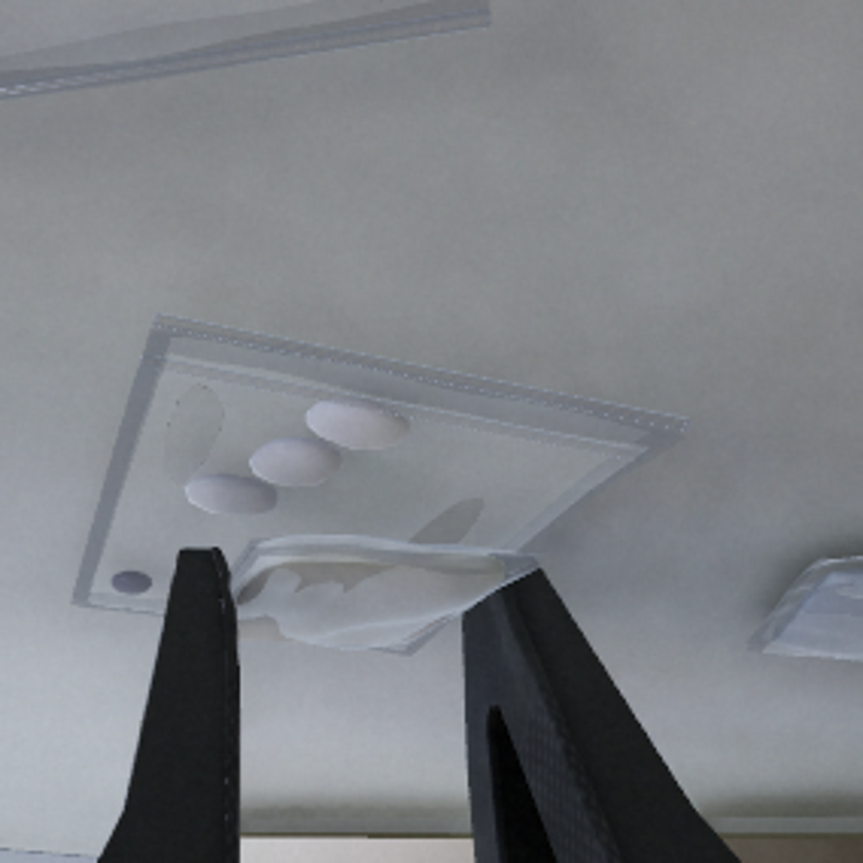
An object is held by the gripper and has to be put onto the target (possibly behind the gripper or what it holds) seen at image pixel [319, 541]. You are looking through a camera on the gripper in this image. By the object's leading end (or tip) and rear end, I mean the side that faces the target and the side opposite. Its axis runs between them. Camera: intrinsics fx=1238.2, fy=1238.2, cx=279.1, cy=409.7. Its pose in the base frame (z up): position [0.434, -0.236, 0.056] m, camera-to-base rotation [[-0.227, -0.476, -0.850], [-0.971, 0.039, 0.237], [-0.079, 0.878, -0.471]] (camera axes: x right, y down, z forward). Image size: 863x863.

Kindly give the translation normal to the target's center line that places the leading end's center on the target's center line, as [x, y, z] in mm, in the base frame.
[0.4, 3.2, 0.0]
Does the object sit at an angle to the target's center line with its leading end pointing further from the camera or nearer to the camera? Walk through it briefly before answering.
Leading end at x=346, y=574
10 mm back along its center line: x=348, y=667
If it were straight, that would be at x=341, y=664
The difference has a component of 3.5 px further from the camera
At about 2.8 px/mm, that's 3.5 / 2.8 = 1.2 mm
Its rear end leans asin(1.2 / 10) = 7° that way, so its leading end points nearer to the camera
Answer: nearer
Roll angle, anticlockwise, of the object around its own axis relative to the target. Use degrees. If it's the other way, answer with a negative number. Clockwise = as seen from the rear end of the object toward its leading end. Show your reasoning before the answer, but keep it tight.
Across its leading end, its midline runs from x=234, y=569 to x=455, y=579
Matched to the target, that would run from x=235, y=568 to x=453, y=580
So it's rolled about 2° anticlockwise
Answer: 2
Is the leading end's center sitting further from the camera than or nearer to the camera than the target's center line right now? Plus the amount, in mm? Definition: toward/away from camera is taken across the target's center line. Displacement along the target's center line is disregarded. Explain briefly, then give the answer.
Leading end at x=346, y=574, target at x=319, y=541
Gap along the axis ≈ 3.8 mm
Pushed straight on, it lands at x=348, y=542
Its miss has a component of 1.1 px nearer to the camera
Scale that way ≈ 3.47 px/mm
Offset = 1.1 / 3.47 = 0.3 mm
Answer: 0.3 mm nearer
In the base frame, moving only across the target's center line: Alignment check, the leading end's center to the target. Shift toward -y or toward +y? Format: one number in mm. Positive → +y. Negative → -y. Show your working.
Move to the right ≈ -3.2 mm, along [-0.21, -0.98, 0.00]
Move further from the camera ≈ 0.3 mm, along [-0.98, 0.21, 0.00]
y: -3.2 × -0.98 + 0.3 × 0.21 = 3.2 mm
Answer: 3.2
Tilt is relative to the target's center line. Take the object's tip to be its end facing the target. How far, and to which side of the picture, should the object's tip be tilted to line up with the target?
4° to the right
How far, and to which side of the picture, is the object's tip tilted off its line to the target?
4° to the left
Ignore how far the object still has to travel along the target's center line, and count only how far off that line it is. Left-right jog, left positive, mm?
3.2 mm
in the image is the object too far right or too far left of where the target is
too far right
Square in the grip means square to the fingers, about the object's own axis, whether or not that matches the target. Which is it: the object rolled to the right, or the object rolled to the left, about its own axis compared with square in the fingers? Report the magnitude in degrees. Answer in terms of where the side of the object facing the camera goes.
5° right
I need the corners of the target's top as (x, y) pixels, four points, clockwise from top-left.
x=149, y=331, x=695, y=435, x=417, y=662, x=71, y=610
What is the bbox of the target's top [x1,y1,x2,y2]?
[71, 331, 695, 662]
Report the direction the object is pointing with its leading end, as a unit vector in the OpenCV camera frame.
[0.00, -0.93, 0.36]
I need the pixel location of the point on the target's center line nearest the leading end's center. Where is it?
x=317, y=573
